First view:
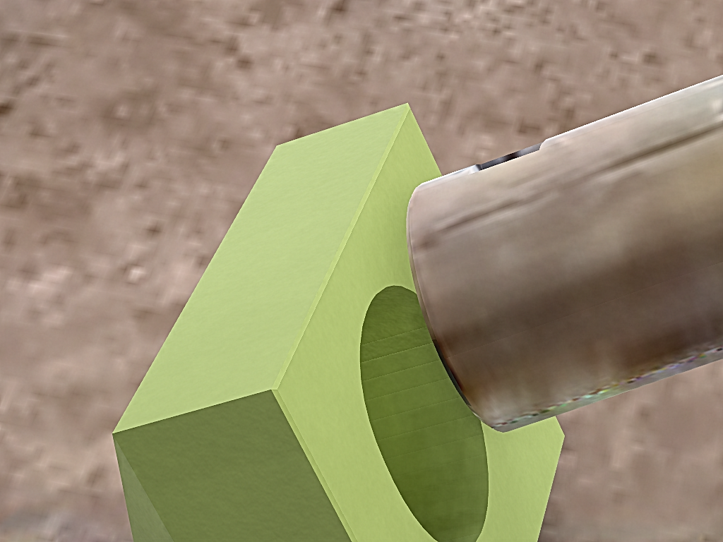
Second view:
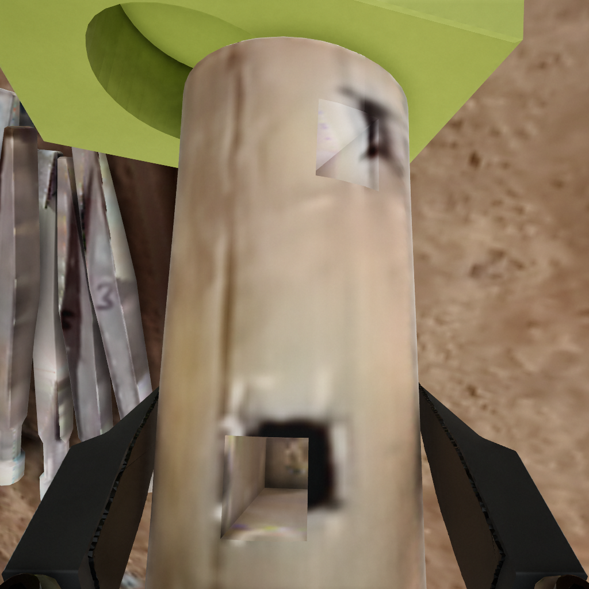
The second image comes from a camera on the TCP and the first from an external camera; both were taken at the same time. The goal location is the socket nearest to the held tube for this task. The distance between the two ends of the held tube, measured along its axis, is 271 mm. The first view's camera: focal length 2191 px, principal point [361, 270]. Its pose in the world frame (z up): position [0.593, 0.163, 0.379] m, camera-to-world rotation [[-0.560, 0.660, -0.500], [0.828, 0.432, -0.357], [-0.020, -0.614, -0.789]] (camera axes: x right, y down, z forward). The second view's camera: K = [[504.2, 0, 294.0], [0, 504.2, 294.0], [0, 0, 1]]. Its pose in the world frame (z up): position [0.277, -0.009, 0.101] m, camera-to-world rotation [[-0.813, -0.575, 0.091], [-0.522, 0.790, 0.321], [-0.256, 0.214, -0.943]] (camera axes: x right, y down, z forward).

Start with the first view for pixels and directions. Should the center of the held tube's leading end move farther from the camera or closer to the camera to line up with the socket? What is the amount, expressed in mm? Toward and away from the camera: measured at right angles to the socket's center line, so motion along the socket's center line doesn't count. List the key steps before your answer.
The first view: leading end at [457, 311], socket at [427, 418]
The second view: leading end at [291, 111], socket at [195, 90]
Let g be the gap along the axis, d the offset away from the first view's camera, and s the offset downward in the first view
s ≈ -22.7 mm
In the first view it looks 13.7 mm out along the axis: 0.93 g + 0.38 d + 0.01 s = 13.7
In the second view it looks 27.4 mm across the axis (right is positive): 0.93 d - 0.36 s = 27.4
Solving: g = 6.5 mm, d = 20.7 mm
Answer: 20.7 mm closer
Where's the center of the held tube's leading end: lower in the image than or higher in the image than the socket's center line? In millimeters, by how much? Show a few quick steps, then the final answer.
Leading end at [457, 311], socket at [427, 418]
Gap along the axis ≈ 6.7 mm
Pushed straight in, it lands at [432, 318]
Its miss has a component of 95.2 px up in the image
Scale that way ≈ 4.19 px/mm
Offset = 95.2 / 4.19 = 22.7 mm
Answer: 22.7 mm higher
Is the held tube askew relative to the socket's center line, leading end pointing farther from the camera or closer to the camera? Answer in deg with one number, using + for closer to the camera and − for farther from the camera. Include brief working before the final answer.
Leading end at [457, 311]
50 mm back along its center line: [651, 245]
If it were straight, that would be at [650, 257]
The difference has a component of 5.3 px farther from the camera
At about 1.15 px/mm, that's 5.3 / 1.15 = 4.6 mm
Its rear end leans asin(4.6 / 50) = 5° that way, so its leading end points closer to the camera
Answer: +5
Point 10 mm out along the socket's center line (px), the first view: [465, 408]
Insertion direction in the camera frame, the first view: [-0.88, 0.26, 0.39]
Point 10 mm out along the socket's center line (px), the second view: [189, 119]
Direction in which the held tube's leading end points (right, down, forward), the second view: [0.02, -0.98, 0.21]
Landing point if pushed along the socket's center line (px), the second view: [294, 90]
